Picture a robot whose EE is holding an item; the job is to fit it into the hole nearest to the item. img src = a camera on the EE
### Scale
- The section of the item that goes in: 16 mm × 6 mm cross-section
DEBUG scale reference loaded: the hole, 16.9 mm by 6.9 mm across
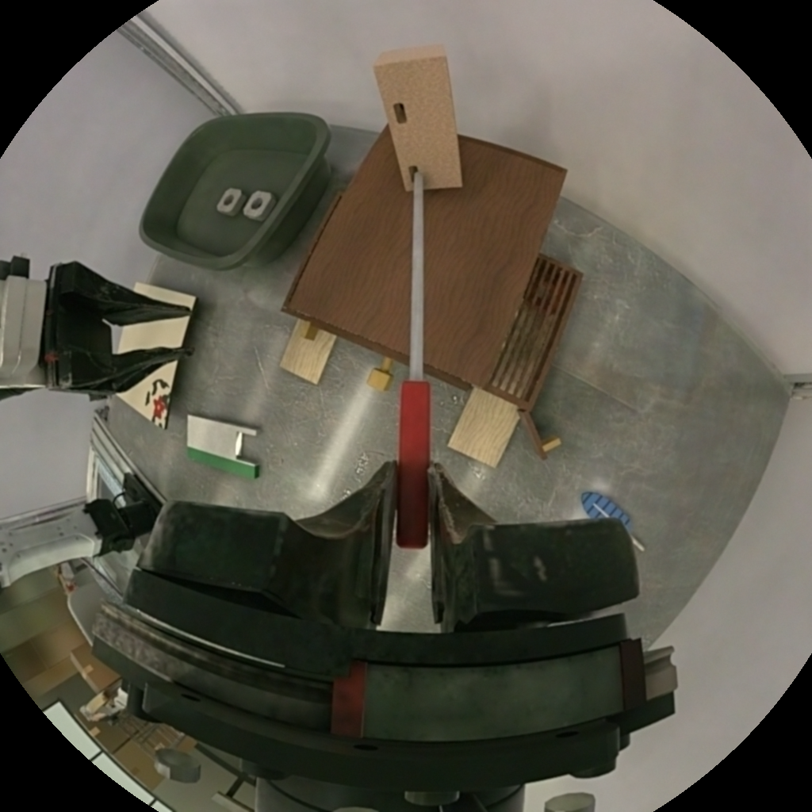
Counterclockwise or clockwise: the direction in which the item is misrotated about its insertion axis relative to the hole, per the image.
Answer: clockwise

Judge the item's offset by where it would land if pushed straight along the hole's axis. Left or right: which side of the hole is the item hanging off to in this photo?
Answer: right

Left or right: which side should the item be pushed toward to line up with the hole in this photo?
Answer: left

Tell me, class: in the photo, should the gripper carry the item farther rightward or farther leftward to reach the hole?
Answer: It should carry it farther leftward.

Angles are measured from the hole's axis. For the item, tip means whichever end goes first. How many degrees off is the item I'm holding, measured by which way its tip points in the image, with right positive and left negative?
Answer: -2°

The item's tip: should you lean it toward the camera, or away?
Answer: away

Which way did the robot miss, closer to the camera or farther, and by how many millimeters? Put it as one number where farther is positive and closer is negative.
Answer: +2 mm

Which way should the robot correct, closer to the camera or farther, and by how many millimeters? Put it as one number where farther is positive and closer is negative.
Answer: -2 mm
